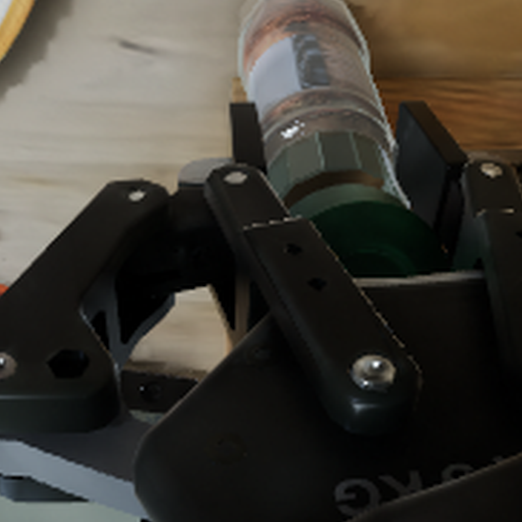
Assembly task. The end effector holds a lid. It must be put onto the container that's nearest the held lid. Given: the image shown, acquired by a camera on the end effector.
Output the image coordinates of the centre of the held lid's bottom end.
(344, 265)
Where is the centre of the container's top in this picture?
(336, 217)
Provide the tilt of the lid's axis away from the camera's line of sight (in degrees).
26
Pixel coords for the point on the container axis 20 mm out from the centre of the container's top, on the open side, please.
(347, 277)
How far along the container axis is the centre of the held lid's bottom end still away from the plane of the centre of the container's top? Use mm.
16.1 mm
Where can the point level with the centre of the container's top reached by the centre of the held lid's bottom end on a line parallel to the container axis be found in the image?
(335, 217)
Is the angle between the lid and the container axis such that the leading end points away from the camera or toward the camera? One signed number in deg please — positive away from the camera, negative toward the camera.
25
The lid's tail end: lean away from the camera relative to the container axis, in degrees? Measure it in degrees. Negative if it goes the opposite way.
-25
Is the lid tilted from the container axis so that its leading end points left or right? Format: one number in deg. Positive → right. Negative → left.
-7
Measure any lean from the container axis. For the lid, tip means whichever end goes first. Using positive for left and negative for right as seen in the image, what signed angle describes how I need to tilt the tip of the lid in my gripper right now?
-7°
